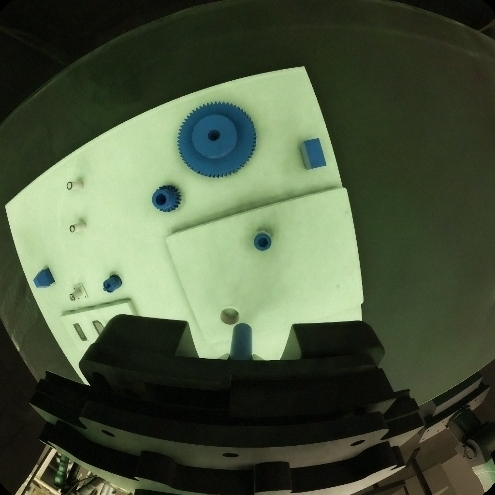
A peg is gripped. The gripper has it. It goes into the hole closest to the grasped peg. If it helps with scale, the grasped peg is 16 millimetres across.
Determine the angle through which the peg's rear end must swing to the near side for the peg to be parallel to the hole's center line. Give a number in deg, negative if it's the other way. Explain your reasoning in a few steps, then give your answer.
If it were straight, the peg would be seen about 34° from end-on
It's seen about 33° from end-on
Its rear end leans 34 - 33 = 1° to the near side, so its leading end points to the far side
Final answer: -1

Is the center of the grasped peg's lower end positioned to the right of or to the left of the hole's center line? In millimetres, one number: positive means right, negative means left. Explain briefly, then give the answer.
Leading end at (242, 331), hole at (229, 316)
Gap along the axis ≈ 15.1 mm
Pushed straight in, it lands at (243, 321)
Its miss has a component of 14.1 px right
Scale that way ≈ 1.15 px/mm
Offset = 14.1 / 1.15 = 12.3 mm
Final answer: 12.3

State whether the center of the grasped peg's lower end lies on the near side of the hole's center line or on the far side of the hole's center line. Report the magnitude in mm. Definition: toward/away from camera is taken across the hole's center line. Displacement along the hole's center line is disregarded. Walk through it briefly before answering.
Leading end at (242, 331), hole at (229, 316)
Gap along the axis ≈ 15.1 mm
Pushed straight in, it lands at (243, 321)
Its miss has a component of 3.2 px to the far side
Scale that way ≈ 0.97 px/mm
Offset = 3.2 / 0.97 = 3.3 mm
Final answer: Far side, 3.3 mm
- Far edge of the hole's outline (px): (228, 324)
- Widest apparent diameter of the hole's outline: 19 px
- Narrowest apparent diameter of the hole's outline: 16 px
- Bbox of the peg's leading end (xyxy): [232, 322, 252, 338]
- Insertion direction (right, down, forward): [0.02, -0.24, 0.97]
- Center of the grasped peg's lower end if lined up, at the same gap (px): (228, 325)
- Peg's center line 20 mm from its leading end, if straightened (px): (241, 345)
